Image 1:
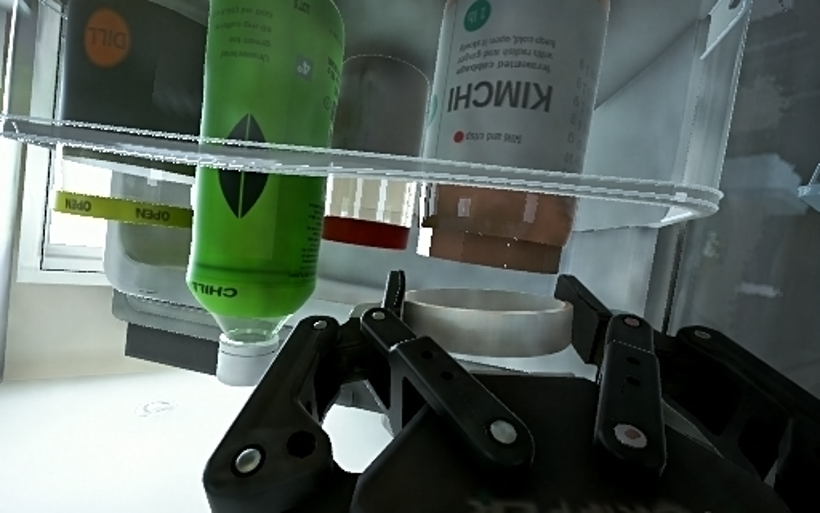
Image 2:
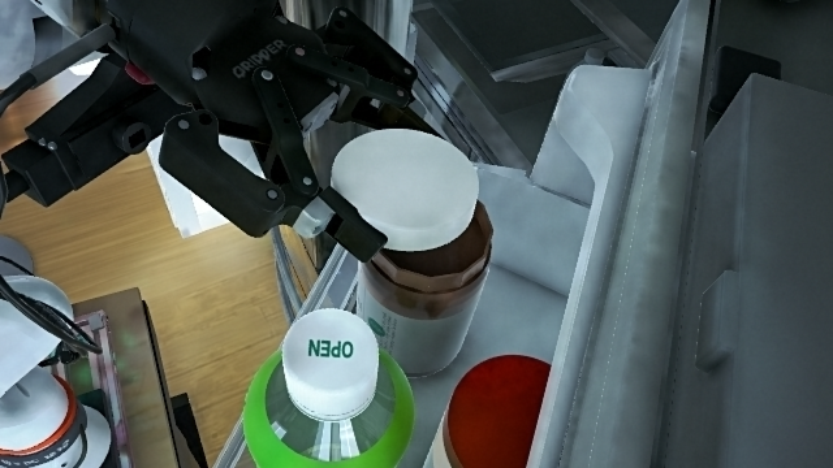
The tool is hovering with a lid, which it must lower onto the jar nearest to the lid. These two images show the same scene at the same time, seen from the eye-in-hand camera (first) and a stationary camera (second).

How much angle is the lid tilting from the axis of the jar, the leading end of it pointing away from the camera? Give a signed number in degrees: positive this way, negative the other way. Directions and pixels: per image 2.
-7
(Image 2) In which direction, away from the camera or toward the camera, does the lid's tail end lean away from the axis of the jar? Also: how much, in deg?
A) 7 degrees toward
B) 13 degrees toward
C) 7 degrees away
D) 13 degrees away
C
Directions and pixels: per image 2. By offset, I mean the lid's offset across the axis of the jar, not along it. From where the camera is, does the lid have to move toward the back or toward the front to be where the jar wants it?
front
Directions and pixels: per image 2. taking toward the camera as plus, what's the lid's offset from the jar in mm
-3.9 mm
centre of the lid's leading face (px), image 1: [481, 297]
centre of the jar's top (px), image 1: [484, 262]
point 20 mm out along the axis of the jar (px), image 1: [478, 302]
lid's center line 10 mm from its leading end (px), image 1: [480, 319]
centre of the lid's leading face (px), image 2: [403, 196]
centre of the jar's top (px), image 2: [430, 225]
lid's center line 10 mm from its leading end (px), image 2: [405, 182]
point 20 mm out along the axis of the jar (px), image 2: [435, 201]
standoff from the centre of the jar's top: 14.9 mm
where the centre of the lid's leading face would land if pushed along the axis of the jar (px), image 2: [400, 214]
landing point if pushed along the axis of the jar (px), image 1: [486, 264]
